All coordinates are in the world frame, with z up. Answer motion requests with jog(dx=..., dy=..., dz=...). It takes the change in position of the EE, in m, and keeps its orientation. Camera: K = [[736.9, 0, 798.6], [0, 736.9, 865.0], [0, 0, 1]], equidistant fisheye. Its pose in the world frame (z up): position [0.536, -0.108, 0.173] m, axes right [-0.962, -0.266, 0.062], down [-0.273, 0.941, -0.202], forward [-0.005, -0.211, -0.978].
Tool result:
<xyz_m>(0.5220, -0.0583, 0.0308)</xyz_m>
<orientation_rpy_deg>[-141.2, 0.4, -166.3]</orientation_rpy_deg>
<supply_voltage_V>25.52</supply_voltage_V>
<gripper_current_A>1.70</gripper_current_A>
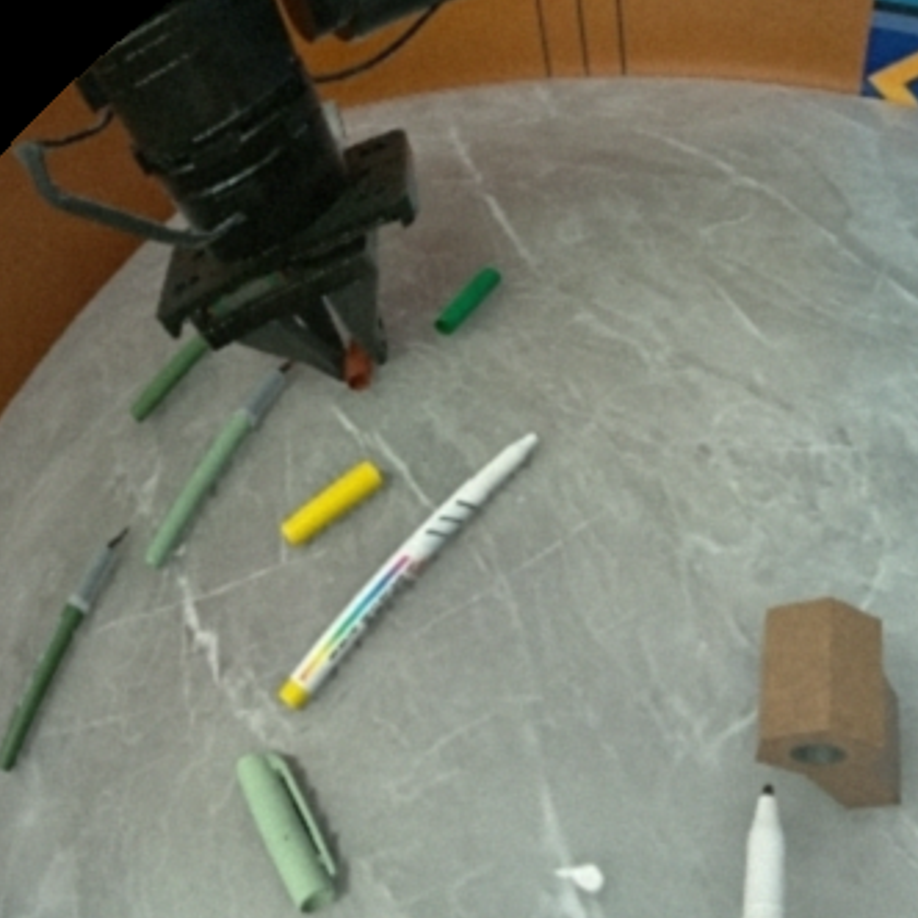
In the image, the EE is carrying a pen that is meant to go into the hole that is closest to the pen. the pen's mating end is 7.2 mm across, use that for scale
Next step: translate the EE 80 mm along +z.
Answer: jog(dx=0.0000, dy=0.0000, dz=0.0800)
